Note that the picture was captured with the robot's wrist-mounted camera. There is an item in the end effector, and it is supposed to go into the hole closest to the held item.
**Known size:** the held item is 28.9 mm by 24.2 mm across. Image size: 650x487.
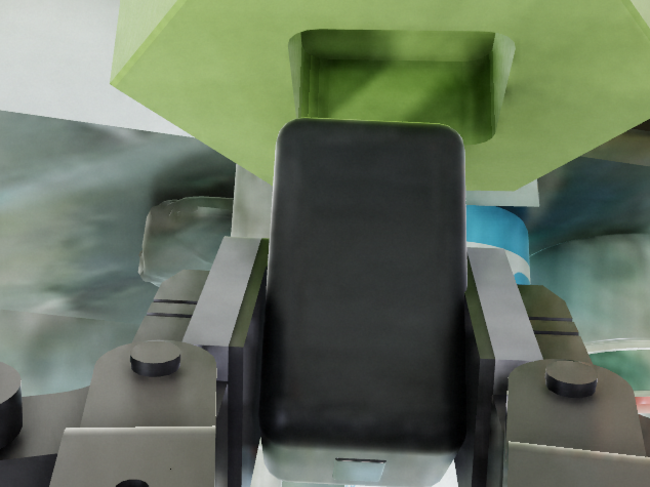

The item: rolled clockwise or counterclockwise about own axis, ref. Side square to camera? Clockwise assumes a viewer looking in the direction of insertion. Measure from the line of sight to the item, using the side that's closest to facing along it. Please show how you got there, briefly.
Across its leading end, its midline runs from (283, 155) to (449, 163)
Square to the camera, that would run from (283, 157) to (449, 161)
So it's rolled about 2° clockwise
Final answer: Clockwise
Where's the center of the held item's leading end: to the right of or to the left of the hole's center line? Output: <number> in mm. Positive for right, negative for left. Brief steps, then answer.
Leading end at (366, 159), hole at (398, 92)
Gap along the axis ≈ 10.5 mm
Pushed straight in, it lands at (367, 91)
Its miss has a component of 30.5 px left
Scale that way ≈ 7.09 px/mm
Offset = 30.5 / 7.09 = 4.3 mm
Final answer: -4.3
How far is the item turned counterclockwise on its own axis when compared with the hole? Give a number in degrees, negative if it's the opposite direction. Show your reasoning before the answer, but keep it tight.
Across its leading end, its midline runs from (283, 155) to (449, 163)
Matched to the hole, that would run from (283, 157) to (449, 161)
So it's rolled about 3° clockwise
Final answer: -3
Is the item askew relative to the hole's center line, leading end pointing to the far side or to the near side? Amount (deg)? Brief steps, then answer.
If it were straight, the item would be seen about 66° from end-on
It's seen about 64° from end-on
Its rear end leans 66 - 64 = 2° to the near side, so its leading end points to the far side
Final answer: Far side, 2°
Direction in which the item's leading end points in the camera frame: [0.05, -0.89, 0.46]
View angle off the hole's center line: 62°
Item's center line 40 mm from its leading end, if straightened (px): (360, 456)
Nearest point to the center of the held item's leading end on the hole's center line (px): (397, 160)
